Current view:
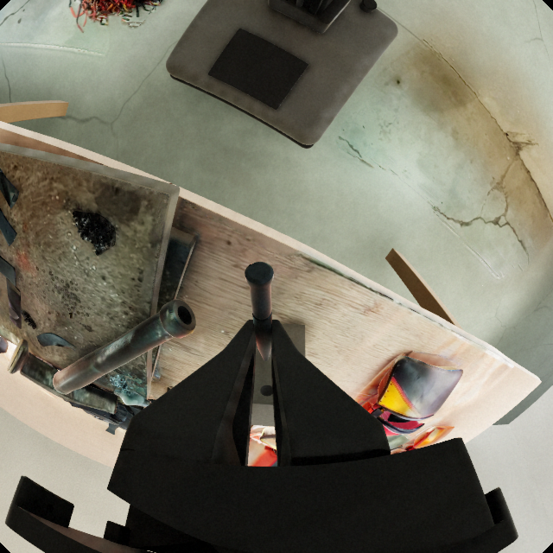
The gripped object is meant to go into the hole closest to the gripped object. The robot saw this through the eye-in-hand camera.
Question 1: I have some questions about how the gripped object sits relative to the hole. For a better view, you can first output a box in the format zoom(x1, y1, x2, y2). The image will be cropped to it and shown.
zoom(230, 310, 340, 420)
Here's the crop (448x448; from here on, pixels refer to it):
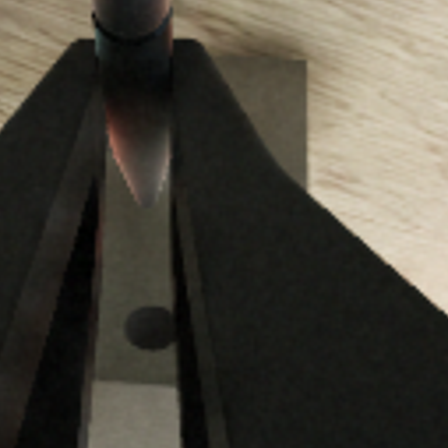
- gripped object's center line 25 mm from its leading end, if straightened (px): [142, 65]
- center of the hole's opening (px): [151, 328]
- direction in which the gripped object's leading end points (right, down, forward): [-0.01, 0.61, 0.79]
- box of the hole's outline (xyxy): [123, 305, 180, 351]
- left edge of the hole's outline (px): [123, 328]
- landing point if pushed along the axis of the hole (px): [151, 328]
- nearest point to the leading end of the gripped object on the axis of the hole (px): [146, 197]
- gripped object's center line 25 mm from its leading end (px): [141, 125]
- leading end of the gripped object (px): [146, 197]
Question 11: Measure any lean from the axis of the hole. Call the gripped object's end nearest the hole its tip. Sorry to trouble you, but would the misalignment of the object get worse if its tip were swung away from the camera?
Yes
